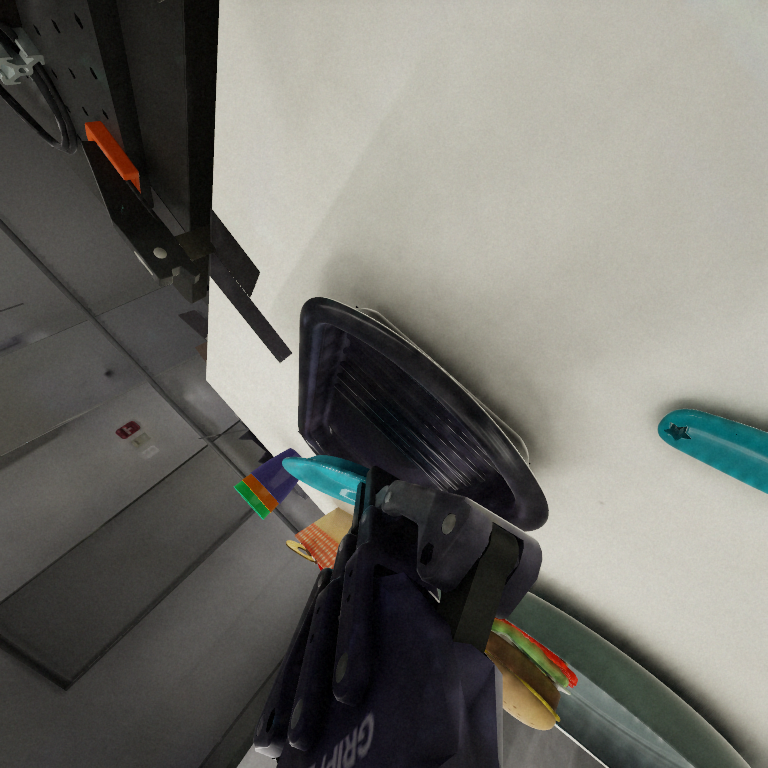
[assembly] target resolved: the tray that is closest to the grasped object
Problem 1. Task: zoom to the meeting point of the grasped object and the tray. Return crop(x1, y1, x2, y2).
crop(260, 200, 670, 610)
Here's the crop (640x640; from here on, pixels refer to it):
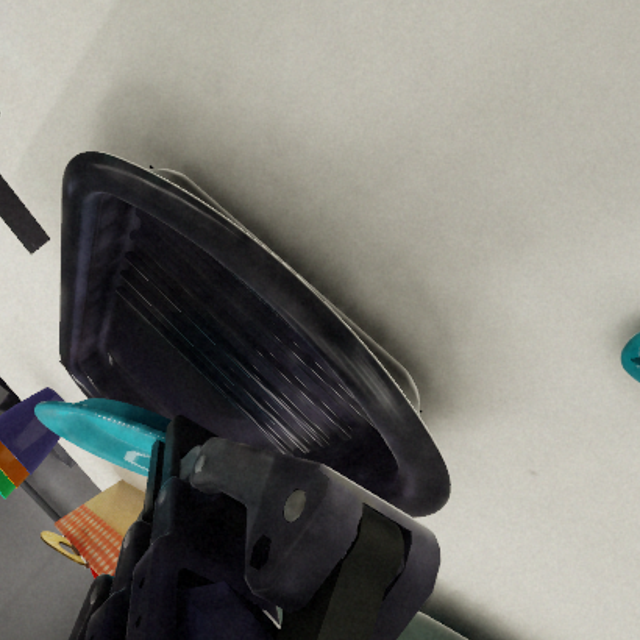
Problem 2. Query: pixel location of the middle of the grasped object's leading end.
(147, 430)
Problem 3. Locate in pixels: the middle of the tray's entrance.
(168, 405)
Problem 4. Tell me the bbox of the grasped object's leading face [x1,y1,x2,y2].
[79, 396, 217, 460]
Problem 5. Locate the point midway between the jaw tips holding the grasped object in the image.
(186, 440)
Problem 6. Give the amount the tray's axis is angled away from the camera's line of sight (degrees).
72.8
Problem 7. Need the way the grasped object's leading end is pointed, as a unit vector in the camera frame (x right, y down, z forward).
[0.32, -0.79, 0.52]
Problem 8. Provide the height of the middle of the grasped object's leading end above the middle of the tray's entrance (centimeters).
1.47
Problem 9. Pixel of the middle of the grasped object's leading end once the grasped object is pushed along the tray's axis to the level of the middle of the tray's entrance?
(168, 407)
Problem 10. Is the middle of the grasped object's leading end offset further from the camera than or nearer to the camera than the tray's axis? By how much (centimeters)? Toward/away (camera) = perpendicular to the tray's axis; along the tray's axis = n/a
Unclear from this view: probably between 0.00 cm and 1.00 cm further. I'd look again from closer, or from another side.
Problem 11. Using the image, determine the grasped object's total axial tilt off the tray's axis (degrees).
21.7
